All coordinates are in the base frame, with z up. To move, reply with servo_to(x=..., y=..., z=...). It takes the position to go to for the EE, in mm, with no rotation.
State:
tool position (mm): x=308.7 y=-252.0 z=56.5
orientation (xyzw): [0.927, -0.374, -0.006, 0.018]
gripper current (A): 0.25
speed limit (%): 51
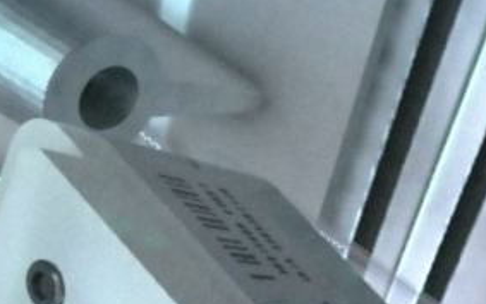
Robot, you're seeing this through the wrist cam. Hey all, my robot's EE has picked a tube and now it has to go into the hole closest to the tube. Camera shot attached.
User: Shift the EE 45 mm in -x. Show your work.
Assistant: Now at x=308.7 y=-252.0 z=56.5
Move by x=-45.0 y=0.0 z=0.0
x: 308.7 - 45.0 = 263.7
y: -252.0 + 0.0 = -252.0
z: 56.5 + 0.0 = 56.5
Answer: servo_to(x=263.7, y=-252.0, z=56.5)
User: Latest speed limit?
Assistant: 51%
